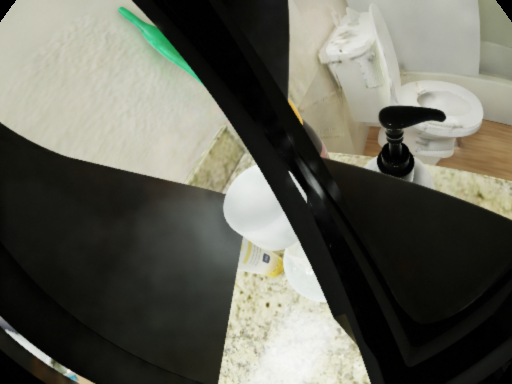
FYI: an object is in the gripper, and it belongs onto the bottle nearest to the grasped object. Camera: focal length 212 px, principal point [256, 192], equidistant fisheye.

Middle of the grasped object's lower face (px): [278, 217]
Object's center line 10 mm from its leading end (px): [266, 205]
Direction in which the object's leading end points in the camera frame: [0.50, 0.51, 0.70]
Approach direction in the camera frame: [0.51, 0.50, 0.70]
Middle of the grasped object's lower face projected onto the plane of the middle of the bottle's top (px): [303, 240]
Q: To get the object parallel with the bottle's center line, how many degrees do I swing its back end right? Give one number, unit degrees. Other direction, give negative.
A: -1
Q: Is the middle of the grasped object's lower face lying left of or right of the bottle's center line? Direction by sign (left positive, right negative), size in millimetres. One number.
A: -0.4
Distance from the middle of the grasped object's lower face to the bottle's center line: 0.6 mm
